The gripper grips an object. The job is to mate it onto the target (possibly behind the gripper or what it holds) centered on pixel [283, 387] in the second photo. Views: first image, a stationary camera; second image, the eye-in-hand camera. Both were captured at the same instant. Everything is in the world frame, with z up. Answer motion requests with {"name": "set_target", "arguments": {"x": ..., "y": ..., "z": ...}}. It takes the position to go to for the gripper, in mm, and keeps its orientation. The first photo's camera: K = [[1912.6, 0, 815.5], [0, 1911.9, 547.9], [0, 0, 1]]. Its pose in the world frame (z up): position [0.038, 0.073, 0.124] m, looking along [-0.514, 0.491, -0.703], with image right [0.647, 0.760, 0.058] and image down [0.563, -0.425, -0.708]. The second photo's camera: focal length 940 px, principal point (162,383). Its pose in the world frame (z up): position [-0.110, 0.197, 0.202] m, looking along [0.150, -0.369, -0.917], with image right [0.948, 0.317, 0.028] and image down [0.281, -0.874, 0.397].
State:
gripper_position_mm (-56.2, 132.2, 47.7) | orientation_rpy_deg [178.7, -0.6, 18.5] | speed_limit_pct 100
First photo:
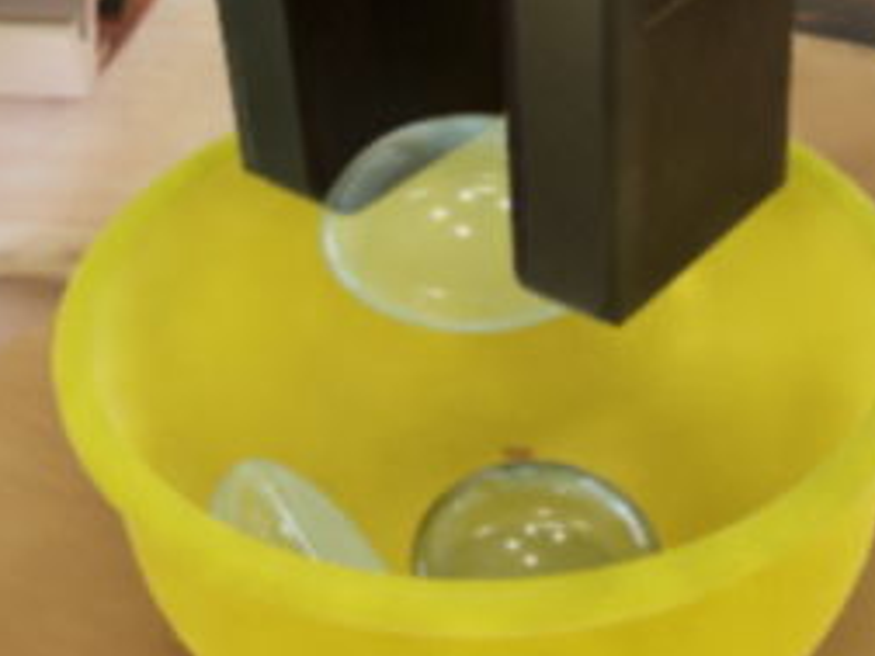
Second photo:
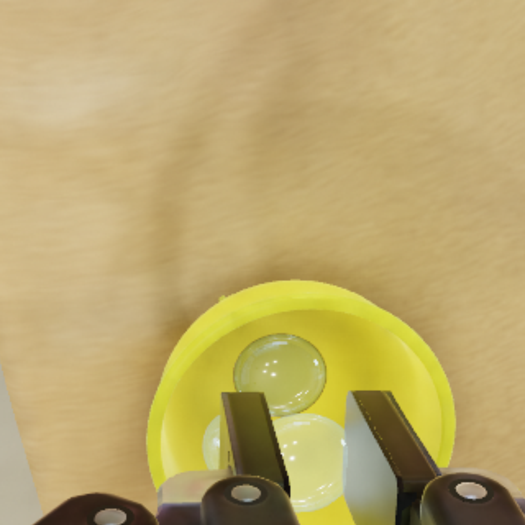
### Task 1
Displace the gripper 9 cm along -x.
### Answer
{"name": "set_target", "arguments": {"x": -146.2, "y": 132.2, "z": 47.7}}

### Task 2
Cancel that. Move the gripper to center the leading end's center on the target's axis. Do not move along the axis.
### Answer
{"name": "set_target", "arguments": {"x": -56.5, "y": 135.5, "z": 47.7}}
